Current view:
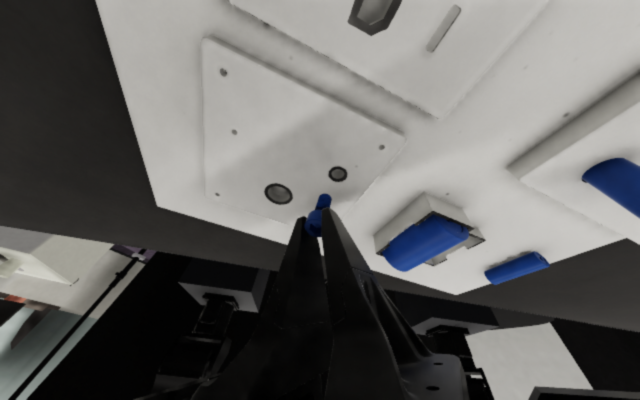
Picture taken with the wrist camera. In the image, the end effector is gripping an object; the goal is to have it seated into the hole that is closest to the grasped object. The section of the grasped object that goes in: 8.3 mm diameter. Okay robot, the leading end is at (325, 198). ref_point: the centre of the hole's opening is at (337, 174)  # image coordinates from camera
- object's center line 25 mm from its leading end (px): (317, 223)
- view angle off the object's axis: 34.4 degrees
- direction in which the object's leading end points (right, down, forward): [0.18, -0.55, 0.82]
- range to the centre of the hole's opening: 12.9 cm
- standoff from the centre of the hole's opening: 16 mm
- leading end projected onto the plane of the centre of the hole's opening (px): (326, 182)
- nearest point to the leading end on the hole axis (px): (337, 190)
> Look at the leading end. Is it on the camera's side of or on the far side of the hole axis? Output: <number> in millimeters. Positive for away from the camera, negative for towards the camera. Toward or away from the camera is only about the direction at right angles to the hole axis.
7
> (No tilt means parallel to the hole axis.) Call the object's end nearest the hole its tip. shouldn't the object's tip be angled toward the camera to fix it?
yes
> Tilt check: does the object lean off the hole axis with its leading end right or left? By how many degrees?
right, 5.8 degrees
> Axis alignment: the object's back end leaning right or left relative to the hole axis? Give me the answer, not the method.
left
